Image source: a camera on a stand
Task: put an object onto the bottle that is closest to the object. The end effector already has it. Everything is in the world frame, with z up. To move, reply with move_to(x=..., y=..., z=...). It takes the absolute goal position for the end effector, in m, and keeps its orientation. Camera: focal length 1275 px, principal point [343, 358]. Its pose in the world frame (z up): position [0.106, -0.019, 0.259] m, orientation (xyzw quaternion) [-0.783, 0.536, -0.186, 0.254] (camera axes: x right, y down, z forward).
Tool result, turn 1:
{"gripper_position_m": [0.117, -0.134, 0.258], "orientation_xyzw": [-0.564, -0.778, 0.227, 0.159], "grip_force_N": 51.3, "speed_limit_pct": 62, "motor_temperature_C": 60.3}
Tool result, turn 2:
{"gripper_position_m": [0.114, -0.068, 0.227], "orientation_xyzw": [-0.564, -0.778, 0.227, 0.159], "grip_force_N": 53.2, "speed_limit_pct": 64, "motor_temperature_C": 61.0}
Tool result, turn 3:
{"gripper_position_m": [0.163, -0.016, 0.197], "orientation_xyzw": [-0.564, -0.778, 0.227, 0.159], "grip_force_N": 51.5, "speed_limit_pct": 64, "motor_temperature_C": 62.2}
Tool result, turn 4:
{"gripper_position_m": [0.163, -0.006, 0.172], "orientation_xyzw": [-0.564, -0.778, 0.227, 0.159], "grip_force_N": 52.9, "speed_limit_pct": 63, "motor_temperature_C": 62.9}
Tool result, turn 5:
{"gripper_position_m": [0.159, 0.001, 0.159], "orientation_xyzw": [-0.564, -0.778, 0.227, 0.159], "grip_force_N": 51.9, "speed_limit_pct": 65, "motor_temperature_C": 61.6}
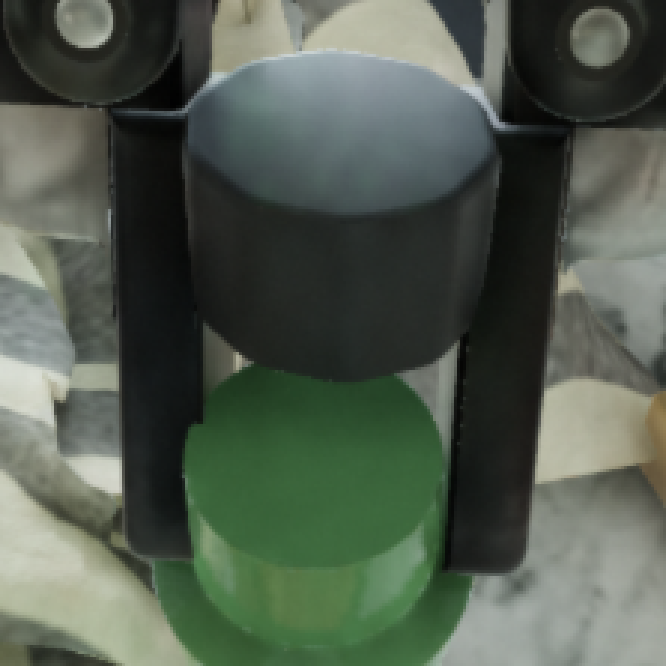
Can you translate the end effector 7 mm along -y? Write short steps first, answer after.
Now at [0.159, 0.001, 0.159]
Move by [0.000, -0.007, 0.000]
x: 0.159 + 0.000 = 0.159
y: 0.001 - 0.007 = -0.006
z: 0.159 + 0.000 = 0.159
So: move_to(x=0.159, y=-0.006, z=0.159)

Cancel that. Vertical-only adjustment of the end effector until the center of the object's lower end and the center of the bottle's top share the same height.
move_to(x=0.159, y=0.001, z=0.153)

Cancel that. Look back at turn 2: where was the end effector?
[0.114, -0.068, 0.227]
